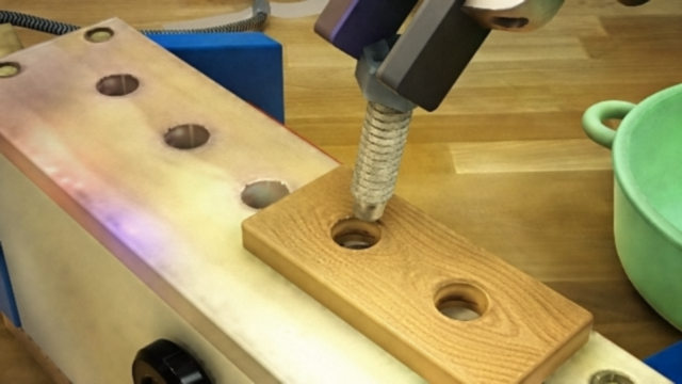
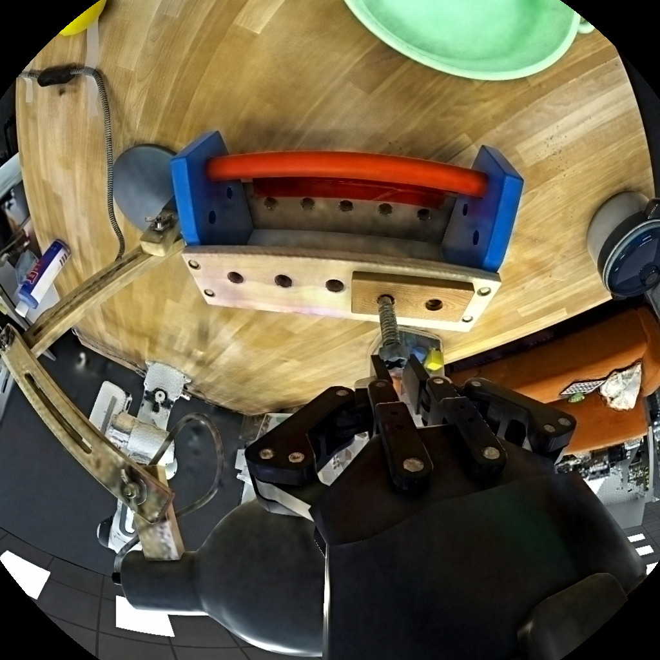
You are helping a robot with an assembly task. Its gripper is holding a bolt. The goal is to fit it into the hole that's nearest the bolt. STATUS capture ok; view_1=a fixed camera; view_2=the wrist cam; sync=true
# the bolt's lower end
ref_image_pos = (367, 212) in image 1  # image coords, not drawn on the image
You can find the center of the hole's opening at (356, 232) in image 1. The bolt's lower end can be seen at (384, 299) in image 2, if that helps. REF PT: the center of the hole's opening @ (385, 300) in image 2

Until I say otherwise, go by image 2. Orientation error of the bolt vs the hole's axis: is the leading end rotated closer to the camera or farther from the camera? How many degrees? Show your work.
Leading end at (384, 299)
50 mm back along its center line: (394, 363)
If it were straight, that would be at (382, 364)
The difference has a component of 1.1 px closer to the camera
At about 0.7 px/mm, that's 1.1 / 0.7 = 1.6 mm
Its rear end leans asin(1.6 / 50) = 2° that way, so its leading end points farther from the camera
Answer: 2° farther
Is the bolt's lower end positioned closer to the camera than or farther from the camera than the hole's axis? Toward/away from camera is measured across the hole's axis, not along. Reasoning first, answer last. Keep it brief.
Image 2: leading end at (384, 299), hole at (385, 300)
Image 1: leading end at (367, 212), hole at (356, 232)
Let g be the gap along the axis, d the offset away from image 2's camera, and s the offset to the right in image 2
s ≈ -0.7 mm
In image 2 it looks -0.7 mm out along the axis: 0.79 g + 0.62 d = -0.7
In image 1 it looks 5.5 mm out along the axis: 0.77 g - 0.5 d - 0.4 s = 5.5
Solving: g = 3.3 mm, d = -5.3 mm
Answer: Closer
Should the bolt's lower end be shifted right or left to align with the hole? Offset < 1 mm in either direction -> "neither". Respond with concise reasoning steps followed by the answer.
Leading end at (384, 299), hole at (385, 300)
Gap along the axis ≈ 3.3 mm
Pushed straight in, it lands at (384, 296)
Its miss has a component of 1.0 px left
Scale that way ≈ 1.38 px/mm
Offset = 1.0 / 1.38 = 0.7 mm
Answer: neither
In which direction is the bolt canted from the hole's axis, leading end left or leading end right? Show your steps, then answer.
Leading end at (384, 299)
50 mm back along its center line: (394, 363)
If it were straight, that would be at (382, 364)
The difference has a component of 11.7 px right
At about 1.63 px/mm, that's 11.7 / 1.63 = 7.2 mm
Its rear end leans asin(7.2 / 50) = 8° that way, so its leading end points left
Answer: Left
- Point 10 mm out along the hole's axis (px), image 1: (357, 202)
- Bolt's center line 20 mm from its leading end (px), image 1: (379, 155)
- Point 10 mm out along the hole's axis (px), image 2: (385, 312)
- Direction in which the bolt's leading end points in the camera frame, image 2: [0.00, -0.82, 0.57]
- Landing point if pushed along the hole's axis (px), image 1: (366, 221)
